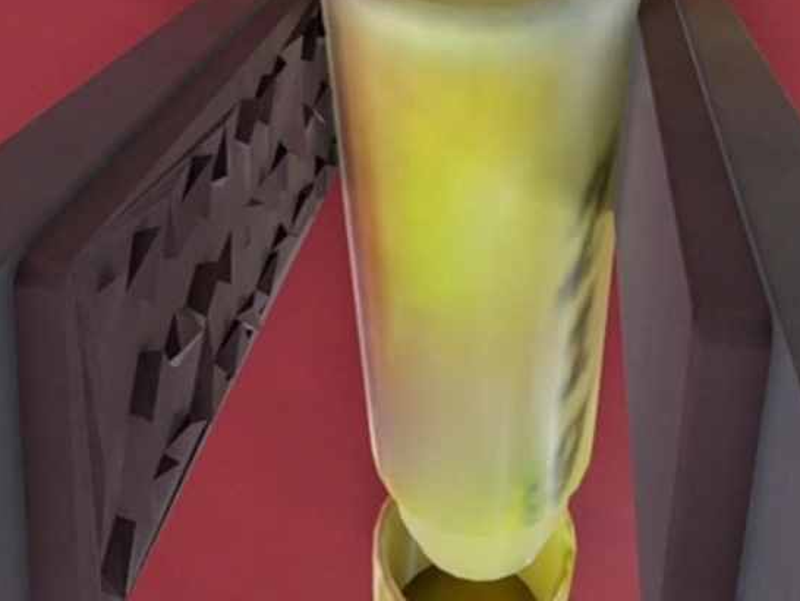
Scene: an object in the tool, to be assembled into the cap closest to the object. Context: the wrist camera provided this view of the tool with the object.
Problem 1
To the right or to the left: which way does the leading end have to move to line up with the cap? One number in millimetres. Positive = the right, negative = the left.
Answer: -0.6
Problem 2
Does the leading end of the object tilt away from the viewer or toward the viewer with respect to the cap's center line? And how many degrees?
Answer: Away, 1 deg
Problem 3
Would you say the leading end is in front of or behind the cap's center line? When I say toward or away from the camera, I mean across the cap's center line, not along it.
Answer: Behind
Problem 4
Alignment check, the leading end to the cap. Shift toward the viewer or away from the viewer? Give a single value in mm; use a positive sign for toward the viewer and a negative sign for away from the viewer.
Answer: 2.2
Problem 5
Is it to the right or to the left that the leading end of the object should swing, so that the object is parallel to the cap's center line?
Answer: Left
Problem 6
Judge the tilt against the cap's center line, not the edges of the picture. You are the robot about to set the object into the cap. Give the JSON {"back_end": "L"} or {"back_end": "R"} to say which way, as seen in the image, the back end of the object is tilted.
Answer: {"back_end": "L"}
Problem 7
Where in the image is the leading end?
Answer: (483,508)
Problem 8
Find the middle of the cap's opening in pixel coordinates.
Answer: (475,540)
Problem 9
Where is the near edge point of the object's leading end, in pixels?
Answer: (476,580)
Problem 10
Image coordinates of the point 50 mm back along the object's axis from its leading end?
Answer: (482,221)
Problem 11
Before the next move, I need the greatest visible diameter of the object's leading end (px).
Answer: 145 px
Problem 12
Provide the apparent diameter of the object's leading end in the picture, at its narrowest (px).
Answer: 137 px
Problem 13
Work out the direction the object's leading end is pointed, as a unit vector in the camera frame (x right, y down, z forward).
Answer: [-0.03, 0.78, 0.62]
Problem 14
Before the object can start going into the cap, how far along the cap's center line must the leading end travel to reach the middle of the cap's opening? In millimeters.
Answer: 3.3 mm
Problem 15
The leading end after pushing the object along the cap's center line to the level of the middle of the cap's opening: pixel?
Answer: (481,522)
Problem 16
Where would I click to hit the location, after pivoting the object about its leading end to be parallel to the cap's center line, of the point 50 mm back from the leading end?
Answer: (512,213)
